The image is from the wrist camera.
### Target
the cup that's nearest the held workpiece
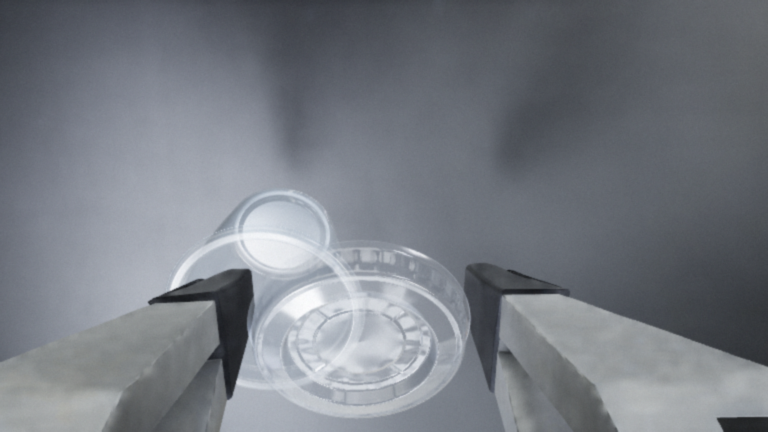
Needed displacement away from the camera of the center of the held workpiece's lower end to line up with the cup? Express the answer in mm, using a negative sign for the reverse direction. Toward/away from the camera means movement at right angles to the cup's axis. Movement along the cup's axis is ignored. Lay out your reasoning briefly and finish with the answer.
Leading end at (359, 326), cup at (264, 315)
Gap along the axis ≈ 4.4 mm
Pushed straight on, it lands at (359, 314)
Its miss has a component of 11.0 px nearer to the camera
Scale that way ≈ 3.76 px/mm
Offset = 11.0 / 3.76 = 2.9 mm
So: 2.9
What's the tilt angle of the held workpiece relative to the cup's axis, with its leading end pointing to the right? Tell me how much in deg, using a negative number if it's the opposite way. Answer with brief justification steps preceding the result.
Leading end at (359, 326)
10 mm back along its center line: (360, 362)
If it were straight, that would be at (358, 357)
The difference has a component of 2.2 px to the right
At about 4.97 px/mm, that's 2.2 / 4.97 = 0.4 mm
Its rear end leans asin(0.4 / 10) = 2° that way, so its leading end points to the left
So: -2
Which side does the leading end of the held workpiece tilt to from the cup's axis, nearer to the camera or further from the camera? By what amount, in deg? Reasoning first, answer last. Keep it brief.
Leading end at (359, 326)
10 mm back along its center line: (360, 362)
If it were straight, that would be at (358, 357)
The difference has a component of 5.8 px further from the camera
At about 3.94 px/mm, that's 5.8 / 3.94 = 1.5 mm
Its rear end leans asin(1.5 / 10) = 9° that way, so its leading end points nearer to the camera
So: 9 deg nearer
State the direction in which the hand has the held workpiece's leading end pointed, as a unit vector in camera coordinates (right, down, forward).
[-0.04, -0.61, 0.79]
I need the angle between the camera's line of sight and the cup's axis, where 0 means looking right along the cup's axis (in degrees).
37
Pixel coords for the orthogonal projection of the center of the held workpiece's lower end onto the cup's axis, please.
(262, 327)
